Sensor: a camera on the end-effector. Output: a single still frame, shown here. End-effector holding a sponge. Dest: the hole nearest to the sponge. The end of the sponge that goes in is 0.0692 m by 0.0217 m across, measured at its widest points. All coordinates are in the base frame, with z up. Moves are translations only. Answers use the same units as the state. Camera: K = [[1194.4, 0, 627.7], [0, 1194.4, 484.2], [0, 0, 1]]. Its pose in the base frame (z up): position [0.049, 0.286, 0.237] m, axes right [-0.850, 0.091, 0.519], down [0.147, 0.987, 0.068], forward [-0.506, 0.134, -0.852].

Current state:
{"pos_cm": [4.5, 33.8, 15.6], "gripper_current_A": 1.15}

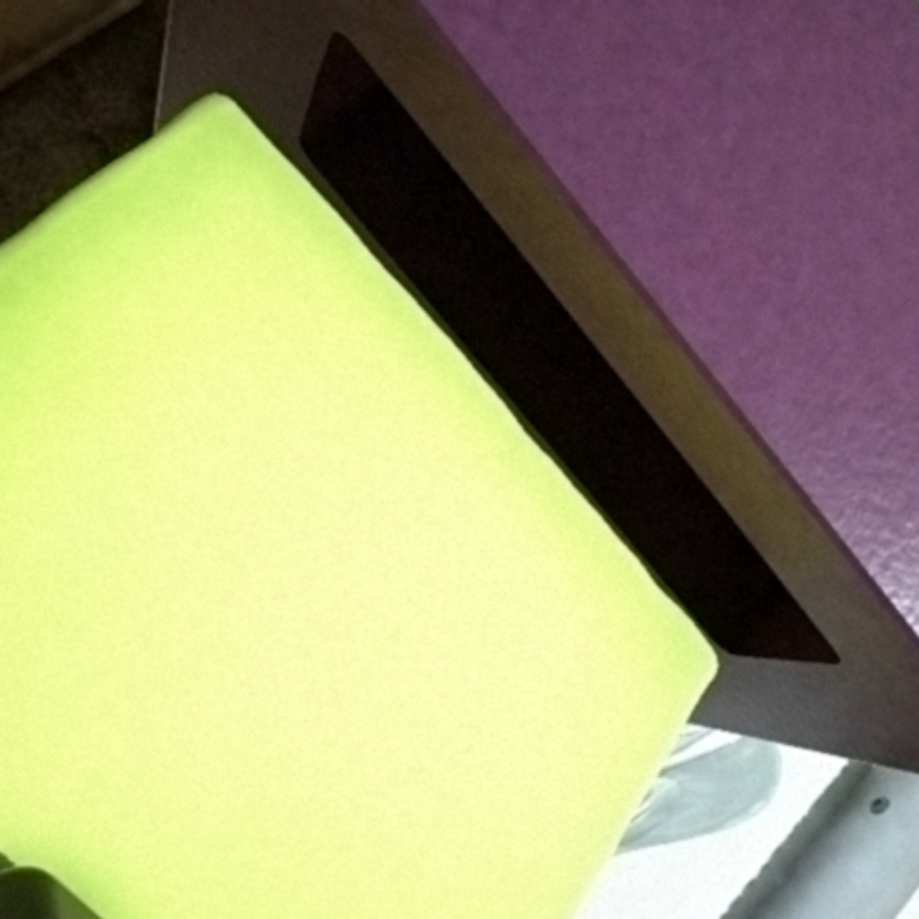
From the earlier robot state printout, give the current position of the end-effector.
[4.5, 33.8, 15.6]
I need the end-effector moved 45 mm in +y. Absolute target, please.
[4.5, 38.3, 15.6]
